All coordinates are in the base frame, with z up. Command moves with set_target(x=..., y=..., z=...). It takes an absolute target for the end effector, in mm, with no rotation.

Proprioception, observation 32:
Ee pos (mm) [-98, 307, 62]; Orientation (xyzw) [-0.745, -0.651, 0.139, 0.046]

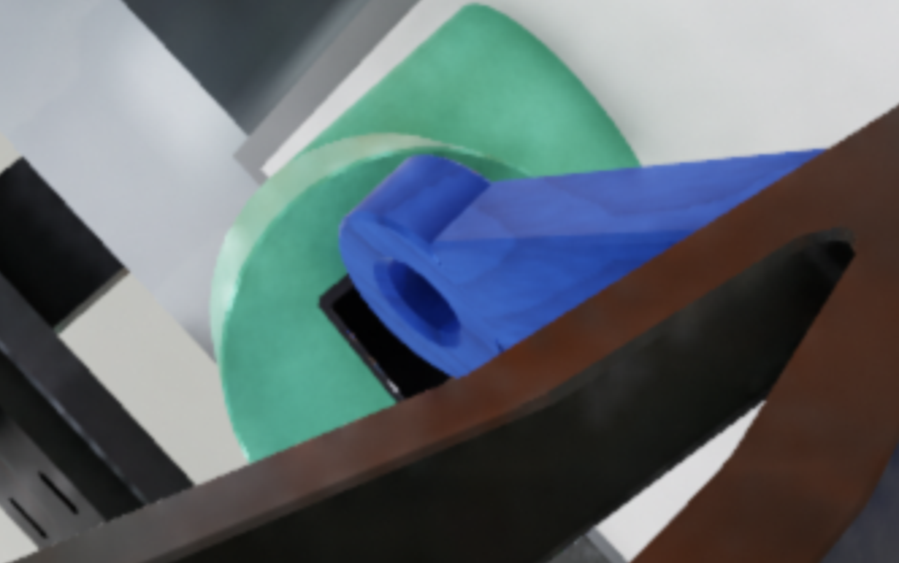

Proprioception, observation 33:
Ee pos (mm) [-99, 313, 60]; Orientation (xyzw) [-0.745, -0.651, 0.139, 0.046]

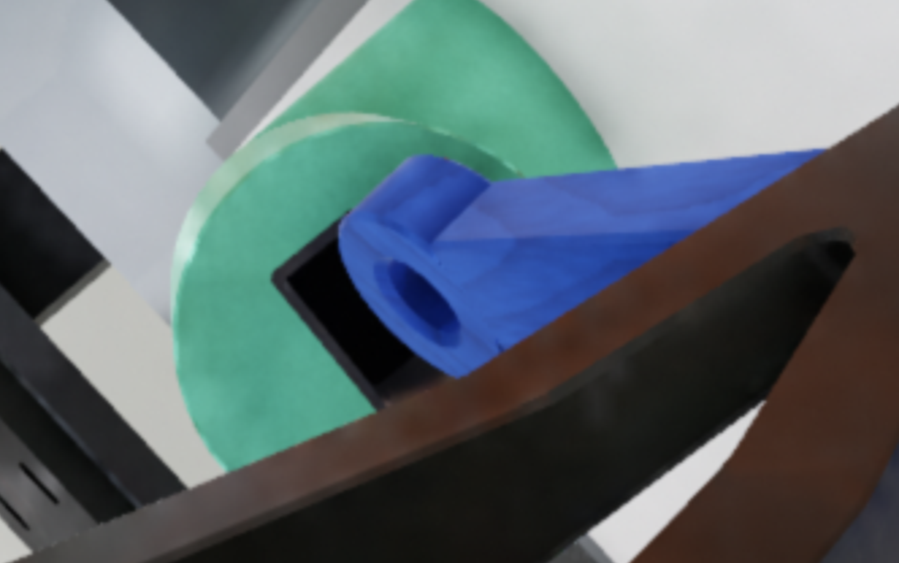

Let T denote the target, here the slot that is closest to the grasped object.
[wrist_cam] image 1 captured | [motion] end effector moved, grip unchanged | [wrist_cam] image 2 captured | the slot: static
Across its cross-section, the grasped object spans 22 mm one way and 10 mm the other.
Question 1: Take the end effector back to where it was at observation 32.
set_target(x=-98, y=307, z=62)
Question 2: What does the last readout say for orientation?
[-0.745, -0.651, 0.139, 0.046]
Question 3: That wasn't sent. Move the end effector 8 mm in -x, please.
set_target(x=-107, y=313, z=60)
